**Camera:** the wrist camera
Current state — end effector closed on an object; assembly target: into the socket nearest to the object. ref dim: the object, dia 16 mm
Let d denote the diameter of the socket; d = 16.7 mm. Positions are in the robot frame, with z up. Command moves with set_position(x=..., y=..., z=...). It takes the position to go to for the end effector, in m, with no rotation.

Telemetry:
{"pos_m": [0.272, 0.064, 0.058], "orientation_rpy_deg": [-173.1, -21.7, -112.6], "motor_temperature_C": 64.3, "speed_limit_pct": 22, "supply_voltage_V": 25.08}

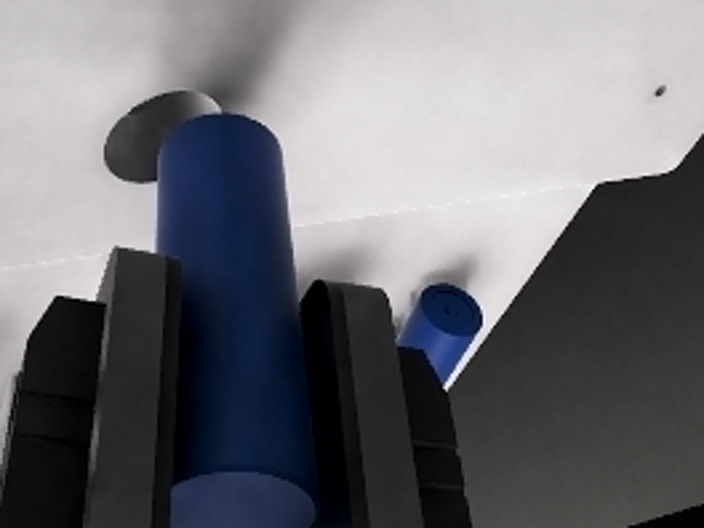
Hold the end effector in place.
set_position(x=0.272, y=0.064, z=0.058)
